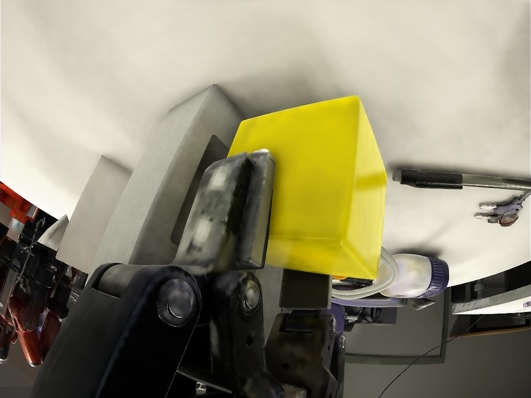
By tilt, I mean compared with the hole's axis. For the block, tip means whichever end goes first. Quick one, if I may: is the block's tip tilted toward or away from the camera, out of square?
Away
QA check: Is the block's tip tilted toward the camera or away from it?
The tip is tilted 2° away from the camera.
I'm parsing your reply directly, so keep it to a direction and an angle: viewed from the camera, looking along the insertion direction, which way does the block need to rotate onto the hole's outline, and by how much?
clockwise 4°
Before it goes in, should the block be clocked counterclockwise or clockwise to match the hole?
clockwise
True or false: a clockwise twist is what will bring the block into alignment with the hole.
True
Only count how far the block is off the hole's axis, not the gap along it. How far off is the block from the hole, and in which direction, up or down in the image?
4.4 mm up
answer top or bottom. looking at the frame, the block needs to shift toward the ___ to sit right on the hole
bottom
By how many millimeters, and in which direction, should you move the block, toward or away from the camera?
5.4 mm toward the camera
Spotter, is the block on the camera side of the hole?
No
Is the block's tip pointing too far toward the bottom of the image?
No
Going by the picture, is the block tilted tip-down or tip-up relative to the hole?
tip-up
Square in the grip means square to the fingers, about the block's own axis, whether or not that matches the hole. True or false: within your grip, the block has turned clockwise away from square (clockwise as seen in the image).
False
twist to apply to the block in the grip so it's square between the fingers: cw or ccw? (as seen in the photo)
cw
